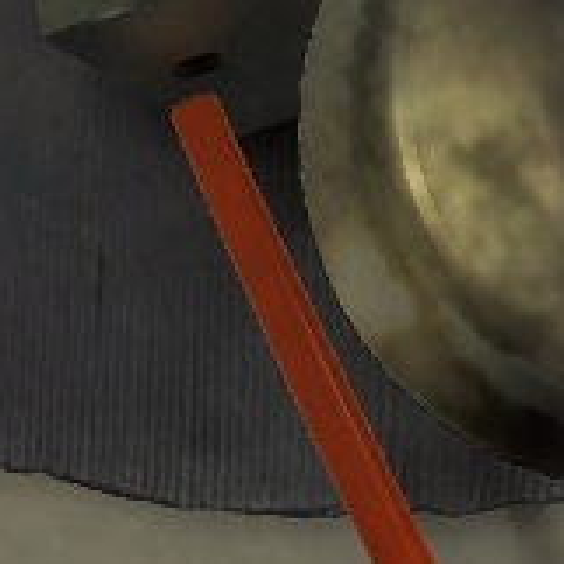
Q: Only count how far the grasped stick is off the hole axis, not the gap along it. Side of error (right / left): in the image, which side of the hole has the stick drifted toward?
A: Left
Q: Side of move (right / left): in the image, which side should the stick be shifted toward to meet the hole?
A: Right
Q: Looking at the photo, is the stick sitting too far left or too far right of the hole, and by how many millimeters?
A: Too far left, 2.5 mm
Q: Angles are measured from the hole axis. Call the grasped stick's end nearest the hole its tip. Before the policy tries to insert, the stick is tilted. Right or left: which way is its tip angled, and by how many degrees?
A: Left, 7.2 degrees
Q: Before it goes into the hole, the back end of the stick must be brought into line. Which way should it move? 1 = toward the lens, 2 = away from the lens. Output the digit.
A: 2
